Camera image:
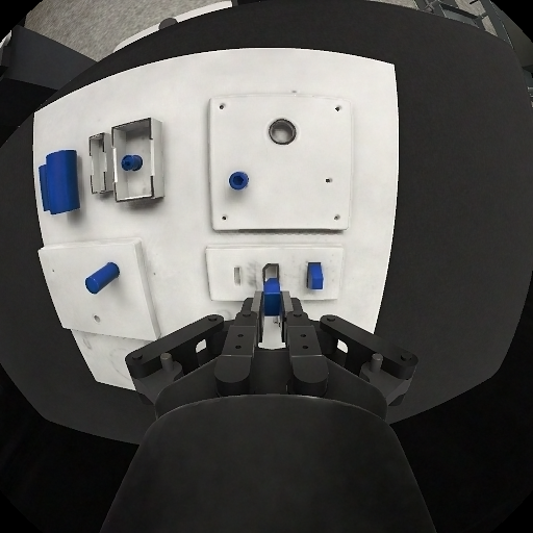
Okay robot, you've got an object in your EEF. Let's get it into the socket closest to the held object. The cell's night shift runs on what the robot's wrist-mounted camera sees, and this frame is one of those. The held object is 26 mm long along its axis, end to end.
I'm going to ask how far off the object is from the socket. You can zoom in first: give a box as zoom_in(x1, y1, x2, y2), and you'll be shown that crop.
zoom_in(210, 220, 320, 330)
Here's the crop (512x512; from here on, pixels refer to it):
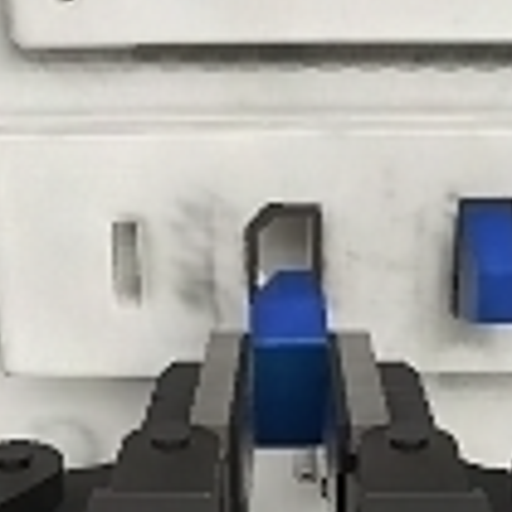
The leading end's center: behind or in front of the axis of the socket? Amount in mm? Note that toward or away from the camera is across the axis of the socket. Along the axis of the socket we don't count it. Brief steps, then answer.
Leading end at [285, 313], socket at [284, 263]
Gap along the axis ≈ 9.9 mm
Pushed straight in, it lands at [284, 289]
Its miss has a component of 26.9 px away from the viewer
Scale that way ≈ 4.95 px/mm
Offset = 26.9 / 4.95 = 5.4 mm
=> Behind, 5.4 mm
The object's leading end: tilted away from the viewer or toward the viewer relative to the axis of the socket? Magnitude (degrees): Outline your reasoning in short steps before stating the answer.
Leading end at [285, 313]
20 mm back along its center line: [289, 377]
If it were straight, that would be at [287, 368]
The difference has a component of 9.6 px away from the viewer
At about 5.41 px/mm, that's 9.6 / 5.41 = 1.8 mm
Its rear end leans asin(1.8 / 20) = 5° that way, so its leading end points toward the viewer
=> Toward, 5°
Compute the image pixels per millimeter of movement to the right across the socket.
5.5
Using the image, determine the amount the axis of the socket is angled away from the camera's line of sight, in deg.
23°
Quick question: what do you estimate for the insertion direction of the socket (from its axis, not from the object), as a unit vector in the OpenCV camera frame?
[0.00, -0.36, 0.93]
